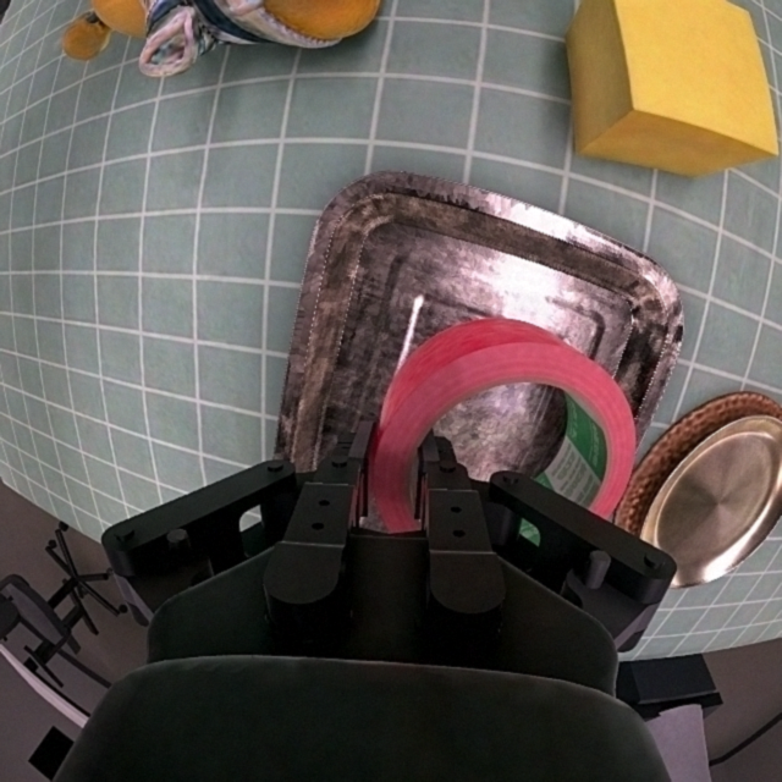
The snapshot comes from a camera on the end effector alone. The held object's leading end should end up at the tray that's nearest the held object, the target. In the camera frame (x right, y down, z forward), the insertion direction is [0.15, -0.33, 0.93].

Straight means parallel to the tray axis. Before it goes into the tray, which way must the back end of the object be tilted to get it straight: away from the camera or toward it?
The back end must be tilted 2° toward the camera.

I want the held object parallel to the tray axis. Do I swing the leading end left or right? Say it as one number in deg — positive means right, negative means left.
6

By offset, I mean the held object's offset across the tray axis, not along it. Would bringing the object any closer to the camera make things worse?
Yes
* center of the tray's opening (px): (451, 462)
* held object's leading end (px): (491, 429)
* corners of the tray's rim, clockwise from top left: (344, 183), (680, 293), (508, 627), (277, 565)
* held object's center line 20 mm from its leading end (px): (500, 450)
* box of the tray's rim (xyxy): [277, 183, 680, 627]
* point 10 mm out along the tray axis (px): (451, 472)
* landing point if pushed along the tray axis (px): (489, 419)
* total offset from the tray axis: 29.6 mm
